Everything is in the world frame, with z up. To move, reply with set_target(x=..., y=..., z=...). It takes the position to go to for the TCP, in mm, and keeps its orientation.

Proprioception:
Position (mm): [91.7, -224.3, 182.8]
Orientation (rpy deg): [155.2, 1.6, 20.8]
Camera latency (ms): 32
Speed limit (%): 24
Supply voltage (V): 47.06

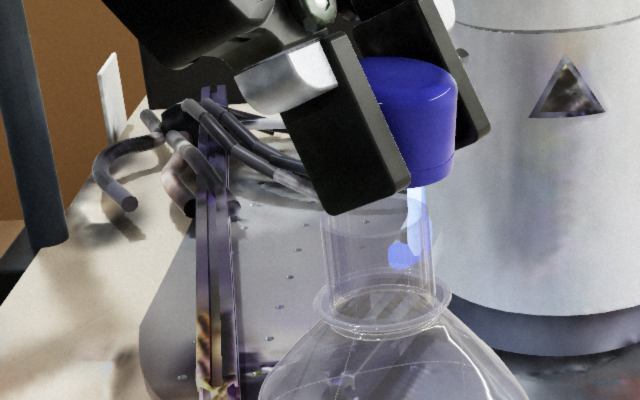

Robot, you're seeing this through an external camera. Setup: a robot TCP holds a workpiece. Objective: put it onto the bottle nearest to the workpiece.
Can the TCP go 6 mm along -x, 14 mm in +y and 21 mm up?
set_target(x=85.7, y=-210.3, z=203.8)

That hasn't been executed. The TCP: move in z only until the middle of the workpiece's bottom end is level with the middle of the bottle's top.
set_target(x=91.7, y=-224.3, z=175.1)
